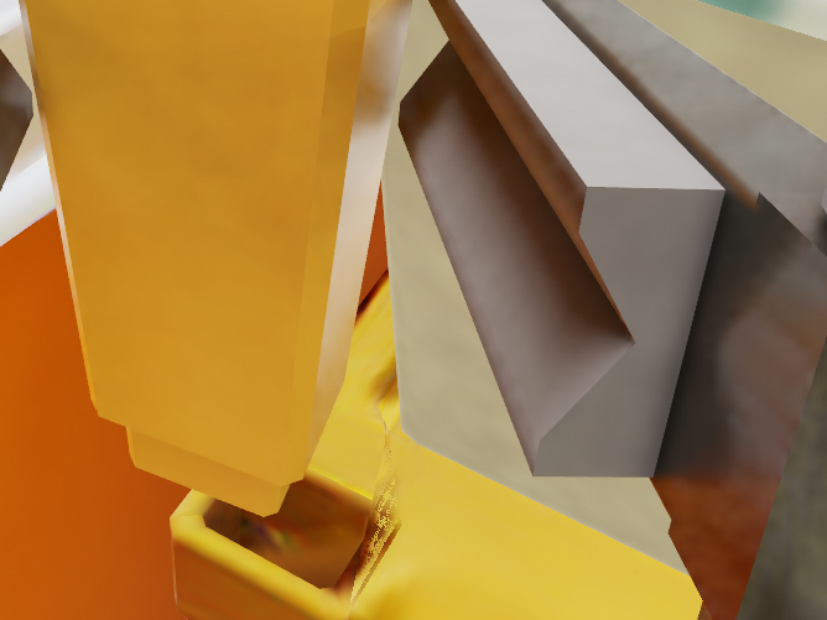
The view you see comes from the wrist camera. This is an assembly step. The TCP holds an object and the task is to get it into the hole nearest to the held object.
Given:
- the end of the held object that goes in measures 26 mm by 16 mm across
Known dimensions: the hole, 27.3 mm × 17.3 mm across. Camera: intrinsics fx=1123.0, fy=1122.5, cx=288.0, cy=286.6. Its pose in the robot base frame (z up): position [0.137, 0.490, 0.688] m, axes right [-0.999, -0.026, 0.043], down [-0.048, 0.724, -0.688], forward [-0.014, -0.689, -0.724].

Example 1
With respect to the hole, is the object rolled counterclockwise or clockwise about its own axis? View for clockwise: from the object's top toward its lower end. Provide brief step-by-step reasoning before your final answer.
Across its lower end, its midline runs from (146, 422) to (292, 478)
Matched to the hole, that would run from (153, 413) to (287, 489)
So it's rolled about 9° counterclockwise
So: counterclockwise
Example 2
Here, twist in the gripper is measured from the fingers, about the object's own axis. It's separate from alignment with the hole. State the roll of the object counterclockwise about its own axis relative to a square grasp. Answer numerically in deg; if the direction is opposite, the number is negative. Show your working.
Across its lower end, its midline runs from (146, 422) to (292, 478)
Square in the fingers, that would run from (139, 450) to (298, 450)
So it's rolled about 23° clockwise
So: -23
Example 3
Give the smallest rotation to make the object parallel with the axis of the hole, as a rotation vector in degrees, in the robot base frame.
[8, 1, 0]
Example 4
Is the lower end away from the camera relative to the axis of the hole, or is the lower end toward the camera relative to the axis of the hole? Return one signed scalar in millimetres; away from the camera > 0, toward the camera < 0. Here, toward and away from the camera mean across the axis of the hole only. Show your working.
Lower end at (218, 450), hole at (286, 521)
Gap along the axis ≈ 21.9 mm
Pushed straight in, it lands at (219, 522)
Its miss has a component of 2.7 px toward the camera
Scale that way ≈ 4.87 px/mm
Offset = 2.7 / 4.87 = 0.6 mm
So: -0.6
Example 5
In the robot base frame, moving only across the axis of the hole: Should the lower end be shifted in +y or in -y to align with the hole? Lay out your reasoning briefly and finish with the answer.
Move right ≈ 12.0 mm, along [-1.00, -0.01, 0.00]
Move away from the camera ≈ 0.6 mm, along [0.01, -1.00, 0.00]
y: 12.0 × -0.01 + 0.6 × -1.0 = -0.7 mm
So: -y
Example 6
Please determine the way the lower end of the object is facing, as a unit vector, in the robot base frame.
[0.01, -0.14, -0.99]
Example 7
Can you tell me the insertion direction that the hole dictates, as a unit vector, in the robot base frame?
[0.00, 0.00, -1.00]
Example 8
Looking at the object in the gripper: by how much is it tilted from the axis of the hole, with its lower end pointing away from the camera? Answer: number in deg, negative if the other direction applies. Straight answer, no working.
8
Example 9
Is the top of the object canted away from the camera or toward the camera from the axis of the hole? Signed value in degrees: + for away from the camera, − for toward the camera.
-8
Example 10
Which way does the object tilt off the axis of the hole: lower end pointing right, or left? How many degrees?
1 degree left
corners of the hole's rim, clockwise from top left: (246, 454), (376, 520), (329, 595), (195, 522)
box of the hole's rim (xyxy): [195, 454, 376, 595]
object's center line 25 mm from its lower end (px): (219, 371)
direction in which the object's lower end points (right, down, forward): [-0.05, 0.58, 0.81]
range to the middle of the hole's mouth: 20.5 cm
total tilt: 8 degrees
